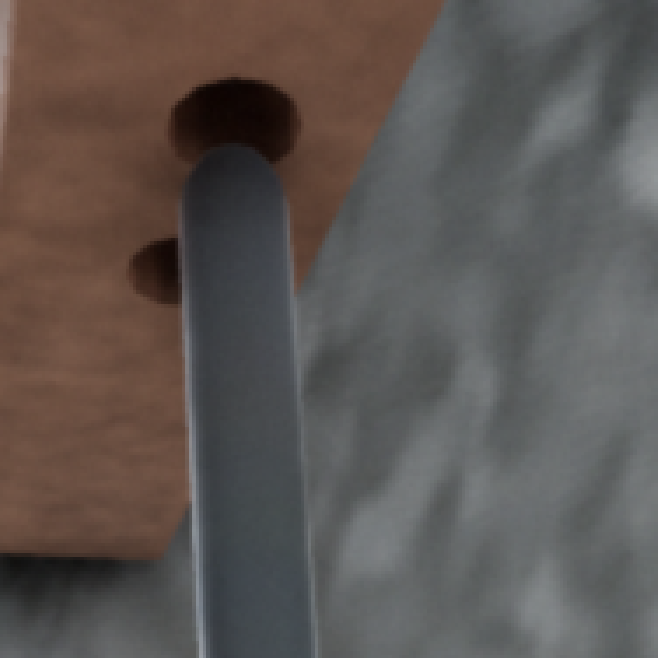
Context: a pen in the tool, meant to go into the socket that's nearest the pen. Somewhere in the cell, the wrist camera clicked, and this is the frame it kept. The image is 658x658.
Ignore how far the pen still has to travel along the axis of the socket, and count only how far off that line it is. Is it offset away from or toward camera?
Away

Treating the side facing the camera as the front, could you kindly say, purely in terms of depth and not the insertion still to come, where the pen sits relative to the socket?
Behind it

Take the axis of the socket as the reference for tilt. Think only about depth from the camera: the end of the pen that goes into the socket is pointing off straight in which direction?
Away from the camera

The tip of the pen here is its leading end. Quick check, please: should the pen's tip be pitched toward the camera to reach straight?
Yes
